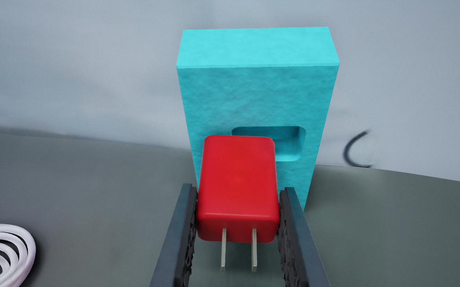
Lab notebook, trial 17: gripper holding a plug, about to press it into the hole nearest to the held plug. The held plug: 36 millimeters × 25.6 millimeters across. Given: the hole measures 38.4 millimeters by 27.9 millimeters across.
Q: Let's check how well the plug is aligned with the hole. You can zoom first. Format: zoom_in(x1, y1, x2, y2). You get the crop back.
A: zoom_in(110, 57, 340, 287)
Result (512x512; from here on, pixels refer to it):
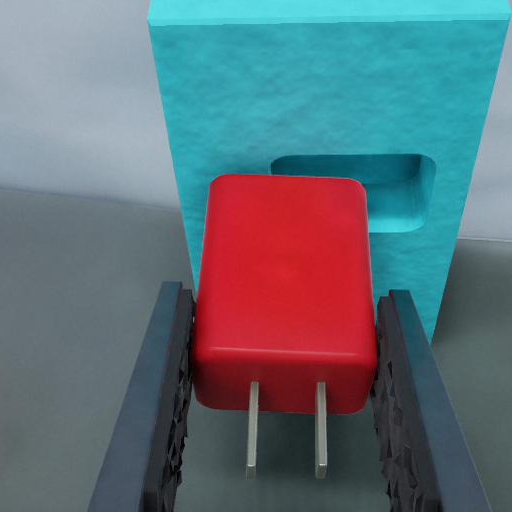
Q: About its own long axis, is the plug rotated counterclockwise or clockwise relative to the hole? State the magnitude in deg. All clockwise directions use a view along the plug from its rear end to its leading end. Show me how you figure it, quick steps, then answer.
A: Across its leading end, its midline runs from [210, 205] to [361, 210]
Matched to the hole, that would run from [211, 207] to [361, 208]
So it's rolled about 3° clockwise
Final answer: 3 degrees clockwise
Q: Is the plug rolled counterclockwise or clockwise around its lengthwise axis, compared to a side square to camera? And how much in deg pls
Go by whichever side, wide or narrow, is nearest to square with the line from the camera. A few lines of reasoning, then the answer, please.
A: Across its leading end, its midline runs from [210, 205] to [361, 210]
Square to the camera, that would run from [211, 206] to [361, 209]
So it's rolled about 1° clockwise
Final answer: 1 degree clockwise
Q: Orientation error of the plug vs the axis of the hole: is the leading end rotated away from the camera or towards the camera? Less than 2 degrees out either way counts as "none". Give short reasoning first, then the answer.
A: Leading end at [285, 207]
50 mm back along its center line: [281, 404]
If it were straight, that would be at [286, 403]
The difference has a component of 1.8 px away from the camera
At about 2.37 px/mm, that's 1.8 / 2.37 = 0.8 mm
Its rear end leans asin(0.8 / 50) = 1° that way, so its leading end points towards the camera
Final answer: none
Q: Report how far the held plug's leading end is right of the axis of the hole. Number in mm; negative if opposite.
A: -15.2
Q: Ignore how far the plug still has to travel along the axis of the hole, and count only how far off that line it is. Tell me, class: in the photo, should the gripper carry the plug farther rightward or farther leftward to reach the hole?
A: It should carry it farther rightward.
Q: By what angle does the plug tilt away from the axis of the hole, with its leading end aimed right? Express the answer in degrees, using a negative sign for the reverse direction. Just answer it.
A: 1
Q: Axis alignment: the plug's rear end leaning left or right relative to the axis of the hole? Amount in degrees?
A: 1 degree left
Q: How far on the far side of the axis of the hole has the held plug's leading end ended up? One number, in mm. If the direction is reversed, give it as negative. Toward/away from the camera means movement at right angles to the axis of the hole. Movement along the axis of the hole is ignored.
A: 1.3
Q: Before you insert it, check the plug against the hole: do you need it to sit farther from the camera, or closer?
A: Closer
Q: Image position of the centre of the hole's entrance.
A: [350, 195]
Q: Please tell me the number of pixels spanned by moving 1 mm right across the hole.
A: 4.2
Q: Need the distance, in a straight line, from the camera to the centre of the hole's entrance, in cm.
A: 18.3 cm
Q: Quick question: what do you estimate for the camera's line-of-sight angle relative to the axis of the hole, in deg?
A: 49
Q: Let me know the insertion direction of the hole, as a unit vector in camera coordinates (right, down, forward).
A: [0.02, -0.75, 0.66]
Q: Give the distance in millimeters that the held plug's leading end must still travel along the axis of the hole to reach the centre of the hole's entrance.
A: 1.9 mm
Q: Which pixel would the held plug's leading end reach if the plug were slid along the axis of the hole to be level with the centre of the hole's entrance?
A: [285, 201]
